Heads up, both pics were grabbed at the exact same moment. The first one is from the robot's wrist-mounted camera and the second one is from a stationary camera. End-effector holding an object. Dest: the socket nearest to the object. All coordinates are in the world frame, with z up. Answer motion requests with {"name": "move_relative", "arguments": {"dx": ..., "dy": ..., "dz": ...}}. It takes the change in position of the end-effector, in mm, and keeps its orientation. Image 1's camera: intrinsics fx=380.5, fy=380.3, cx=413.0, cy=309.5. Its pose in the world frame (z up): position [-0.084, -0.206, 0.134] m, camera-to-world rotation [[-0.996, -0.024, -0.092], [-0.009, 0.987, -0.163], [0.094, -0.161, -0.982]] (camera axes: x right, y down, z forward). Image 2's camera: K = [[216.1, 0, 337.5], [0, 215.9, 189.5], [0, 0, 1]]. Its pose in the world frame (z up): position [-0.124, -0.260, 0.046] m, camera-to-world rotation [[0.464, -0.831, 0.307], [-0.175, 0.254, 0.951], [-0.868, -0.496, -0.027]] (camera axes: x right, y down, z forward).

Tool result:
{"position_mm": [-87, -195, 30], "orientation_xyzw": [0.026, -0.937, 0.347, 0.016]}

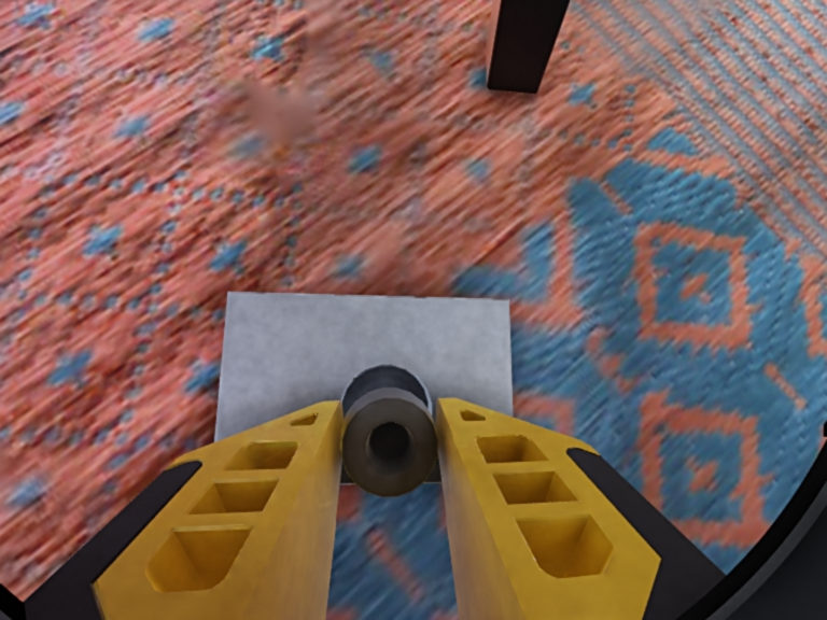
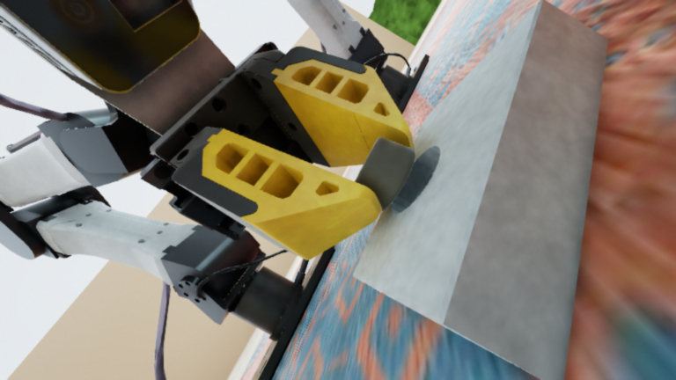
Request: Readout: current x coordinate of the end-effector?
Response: -87 mm
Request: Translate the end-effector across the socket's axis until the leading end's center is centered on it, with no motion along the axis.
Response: {"name": "move_relative", "arguments": {"dx": 1, "dy": -6, "dz": 0}}
